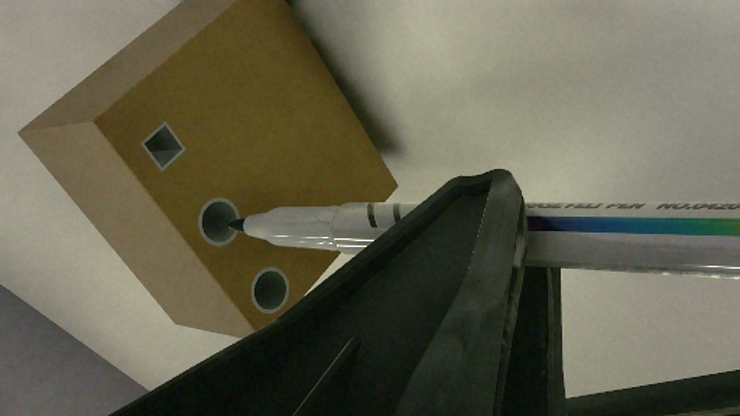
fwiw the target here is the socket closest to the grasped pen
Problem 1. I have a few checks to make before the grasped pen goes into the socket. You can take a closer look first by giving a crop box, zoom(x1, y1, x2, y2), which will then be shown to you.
zoom(140, 160, 300, 320)
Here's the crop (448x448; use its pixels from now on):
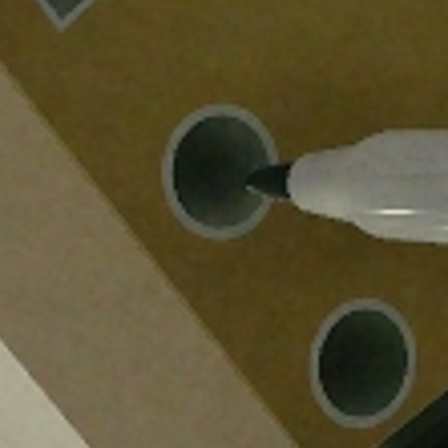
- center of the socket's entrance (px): [221, 171]
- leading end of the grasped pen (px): [252, 180]
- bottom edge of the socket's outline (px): [219, 228]
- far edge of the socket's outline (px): [269, 173]
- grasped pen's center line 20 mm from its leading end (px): [422, 185]
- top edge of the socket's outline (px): [224, 114]
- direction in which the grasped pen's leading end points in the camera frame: [-0.74, -0.01, 0.67]
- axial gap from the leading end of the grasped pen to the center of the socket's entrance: 4.2 mm
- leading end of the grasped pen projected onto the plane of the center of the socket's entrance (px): [223, 179]
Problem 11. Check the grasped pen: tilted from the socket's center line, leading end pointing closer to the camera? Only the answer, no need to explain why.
yes
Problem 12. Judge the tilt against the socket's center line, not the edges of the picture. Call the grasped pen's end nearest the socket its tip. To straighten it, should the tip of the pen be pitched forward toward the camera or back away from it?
The tip should be pitched back away from the camera.
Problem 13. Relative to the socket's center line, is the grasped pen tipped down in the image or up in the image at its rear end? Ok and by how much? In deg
0°
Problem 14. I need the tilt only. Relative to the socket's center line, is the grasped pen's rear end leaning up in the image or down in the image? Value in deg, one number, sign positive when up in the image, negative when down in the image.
0
